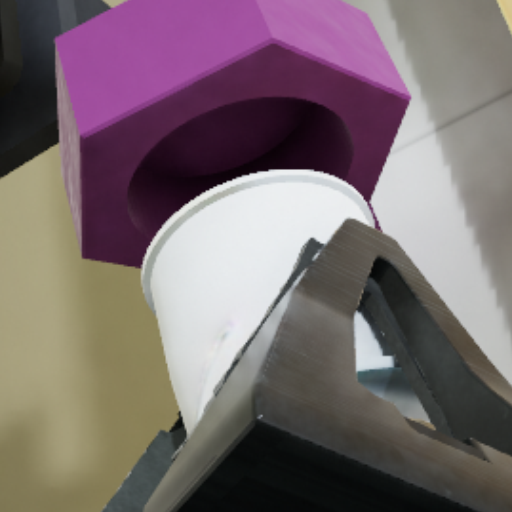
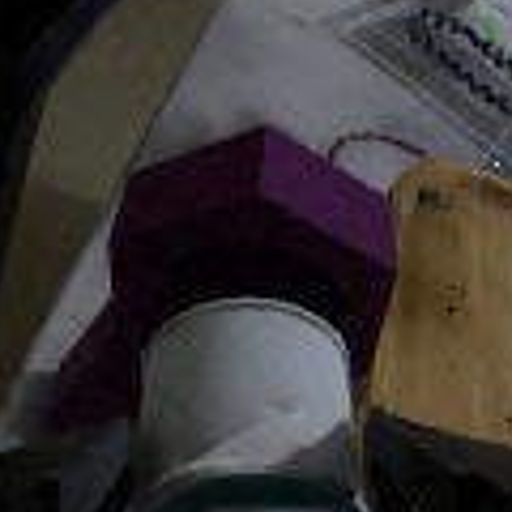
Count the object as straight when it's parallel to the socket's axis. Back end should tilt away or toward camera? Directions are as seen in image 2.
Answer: away

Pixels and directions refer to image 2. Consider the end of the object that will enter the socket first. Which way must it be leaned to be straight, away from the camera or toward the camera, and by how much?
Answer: Toward the camera, 6°

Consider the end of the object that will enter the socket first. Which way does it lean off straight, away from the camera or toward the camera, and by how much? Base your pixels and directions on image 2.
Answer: Away from the camera, 6°

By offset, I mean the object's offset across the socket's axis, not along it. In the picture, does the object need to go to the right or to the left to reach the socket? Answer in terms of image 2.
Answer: It needs to go to the left.

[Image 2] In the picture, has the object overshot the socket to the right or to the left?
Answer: It has overshot to the right.

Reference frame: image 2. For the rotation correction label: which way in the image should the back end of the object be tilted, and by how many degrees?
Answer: Left, 5°

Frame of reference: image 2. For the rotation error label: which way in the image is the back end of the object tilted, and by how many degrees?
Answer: Right, 5°

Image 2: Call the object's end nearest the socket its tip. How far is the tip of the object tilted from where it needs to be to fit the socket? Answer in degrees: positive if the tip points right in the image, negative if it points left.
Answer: -5°

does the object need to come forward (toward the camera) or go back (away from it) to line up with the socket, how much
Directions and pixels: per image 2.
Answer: back, 5.3 mm

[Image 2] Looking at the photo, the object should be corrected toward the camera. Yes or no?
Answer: No

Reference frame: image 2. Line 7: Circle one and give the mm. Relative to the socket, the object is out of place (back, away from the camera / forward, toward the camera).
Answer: Forward, toward the camera, 5.3 mm
